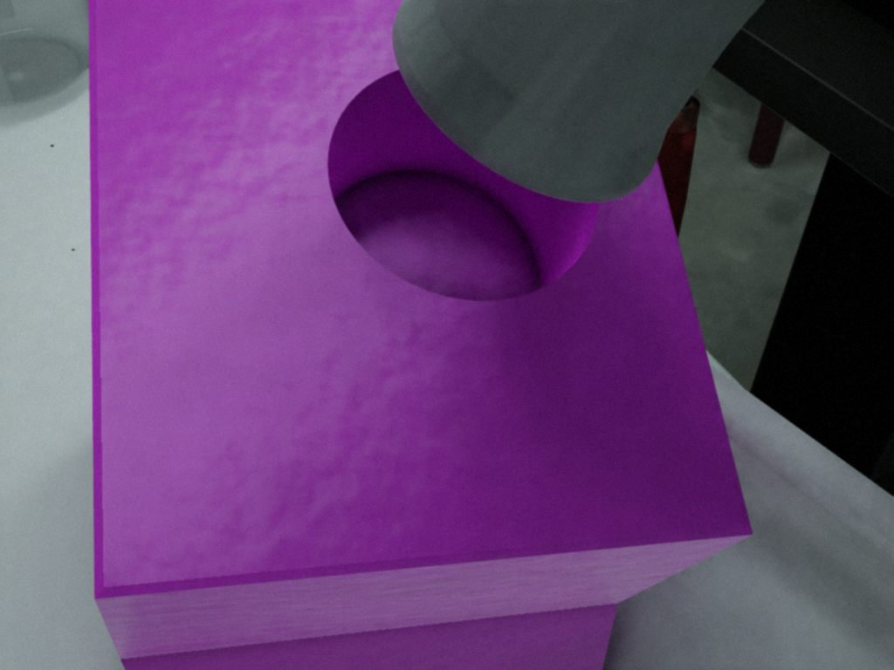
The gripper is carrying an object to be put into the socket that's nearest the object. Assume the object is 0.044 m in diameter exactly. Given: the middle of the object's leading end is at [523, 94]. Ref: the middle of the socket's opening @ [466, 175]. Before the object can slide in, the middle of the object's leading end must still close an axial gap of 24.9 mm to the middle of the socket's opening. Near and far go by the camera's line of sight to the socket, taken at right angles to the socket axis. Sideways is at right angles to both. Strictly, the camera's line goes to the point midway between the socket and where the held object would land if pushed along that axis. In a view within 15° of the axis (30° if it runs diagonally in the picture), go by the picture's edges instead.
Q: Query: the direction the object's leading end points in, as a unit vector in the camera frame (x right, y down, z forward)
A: [-0.45, 0.57, 0.68]

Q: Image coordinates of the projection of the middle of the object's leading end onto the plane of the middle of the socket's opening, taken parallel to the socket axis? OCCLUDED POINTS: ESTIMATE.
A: [482, 183]

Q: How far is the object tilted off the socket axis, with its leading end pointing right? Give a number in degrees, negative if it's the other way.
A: -9

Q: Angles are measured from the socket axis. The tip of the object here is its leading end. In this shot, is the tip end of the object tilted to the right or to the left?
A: It's tilted to the left.

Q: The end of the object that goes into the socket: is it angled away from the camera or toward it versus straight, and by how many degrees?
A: Toward the camera, 18°

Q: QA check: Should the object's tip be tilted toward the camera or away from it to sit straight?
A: The tip should be tilted 18° away from the camera.

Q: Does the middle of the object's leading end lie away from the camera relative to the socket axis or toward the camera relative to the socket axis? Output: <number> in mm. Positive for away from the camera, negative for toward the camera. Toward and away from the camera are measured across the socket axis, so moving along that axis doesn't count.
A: -0.1

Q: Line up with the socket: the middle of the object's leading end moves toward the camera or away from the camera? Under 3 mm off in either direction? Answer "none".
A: none
